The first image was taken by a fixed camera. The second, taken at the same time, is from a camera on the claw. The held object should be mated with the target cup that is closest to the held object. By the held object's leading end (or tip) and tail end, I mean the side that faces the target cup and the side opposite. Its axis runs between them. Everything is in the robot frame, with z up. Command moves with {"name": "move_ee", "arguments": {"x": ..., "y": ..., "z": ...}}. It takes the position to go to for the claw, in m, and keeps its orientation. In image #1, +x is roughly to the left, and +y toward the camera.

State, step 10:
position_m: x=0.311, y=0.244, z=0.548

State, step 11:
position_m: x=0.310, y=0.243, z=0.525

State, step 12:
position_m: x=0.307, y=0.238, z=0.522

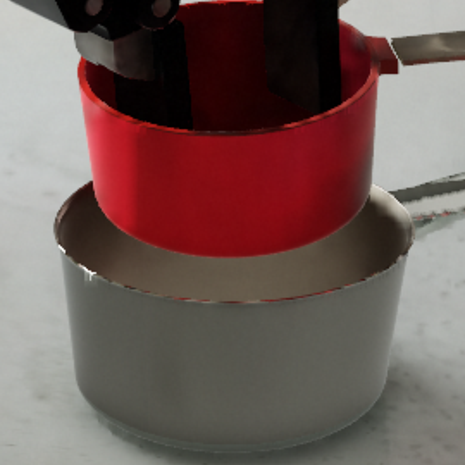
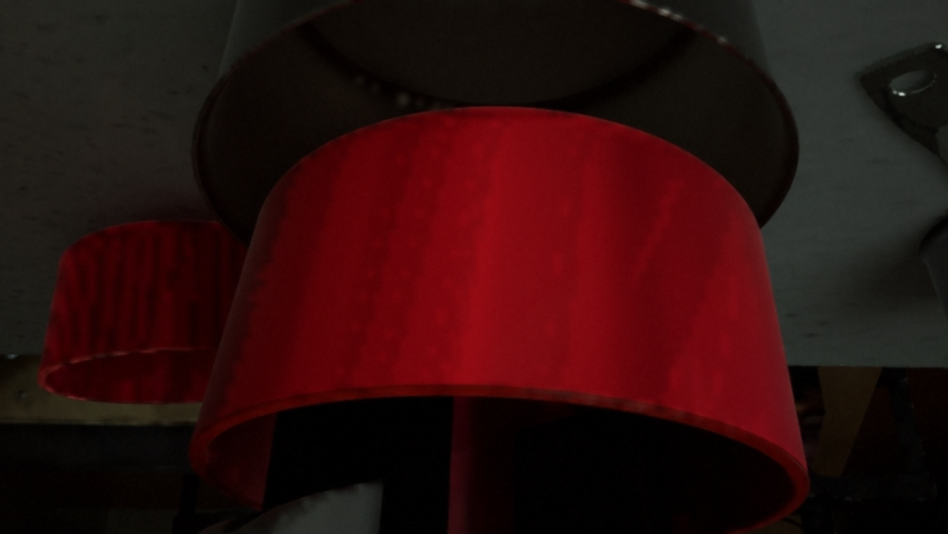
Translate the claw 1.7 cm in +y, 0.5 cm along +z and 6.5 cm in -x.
{"name": "move_ee", "arguments": {"x": 0.242, "y": 0.255, "z": 0.527}}

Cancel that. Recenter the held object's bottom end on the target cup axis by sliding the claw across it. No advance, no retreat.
{"name": "move_ee", "arguments": {"x": 0.307, "y": 0.239, "z": 0.522}}
